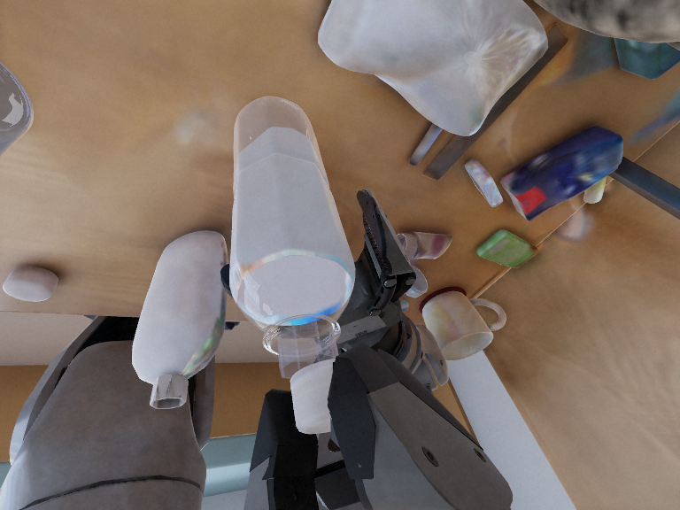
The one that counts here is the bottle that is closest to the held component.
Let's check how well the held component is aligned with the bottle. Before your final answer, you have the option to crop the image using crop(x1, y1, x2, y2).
crop(270, 290, 430, 450)
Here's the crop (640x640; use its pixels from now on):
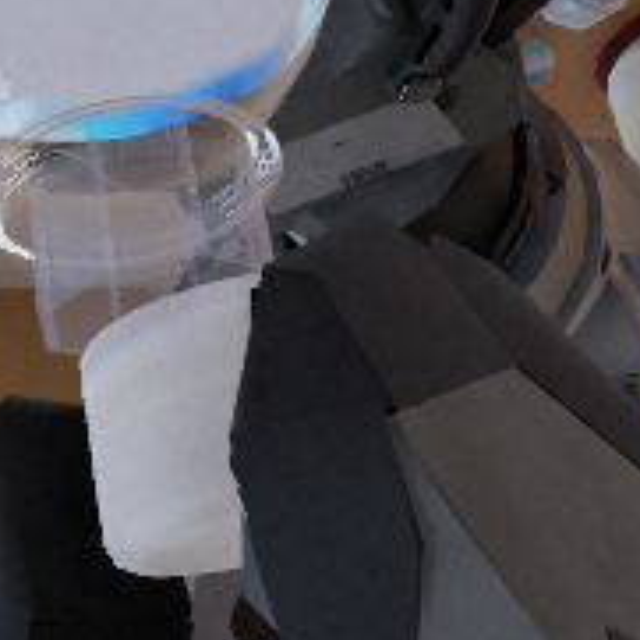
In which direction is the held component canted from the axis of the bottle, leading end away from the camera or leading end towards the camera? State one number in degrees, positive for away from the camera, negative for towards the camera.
-4
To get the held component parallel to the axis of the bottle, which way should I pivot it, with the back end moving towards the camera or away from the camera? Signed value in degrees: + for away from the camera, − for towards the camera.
-4
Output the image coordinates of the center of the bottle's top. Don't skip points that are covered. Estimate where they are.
[160, 308]
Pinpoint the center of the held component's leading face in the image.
[236, 332]
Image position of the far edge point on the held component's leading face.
[240, 377]
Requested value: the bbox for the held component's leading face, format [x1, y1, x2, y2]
[79, 267, 386, 388]
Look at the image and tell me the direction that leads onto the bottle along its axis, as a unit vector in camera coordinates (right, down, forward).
[-0.21, -0.72, 0.66]
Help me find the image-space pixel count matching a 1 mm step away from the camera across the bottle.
4.2
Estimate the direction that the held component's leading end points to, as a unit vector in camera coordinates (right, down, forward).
[-0.21, -0.76, 0.61]
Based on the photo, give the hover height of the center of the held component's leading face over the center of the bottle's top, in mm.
3.8 mm
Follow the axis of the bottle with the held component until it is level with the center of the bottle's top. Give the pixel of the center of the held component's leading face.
[229, 294]
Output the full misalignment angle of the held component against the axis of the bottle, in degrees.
4 degrees
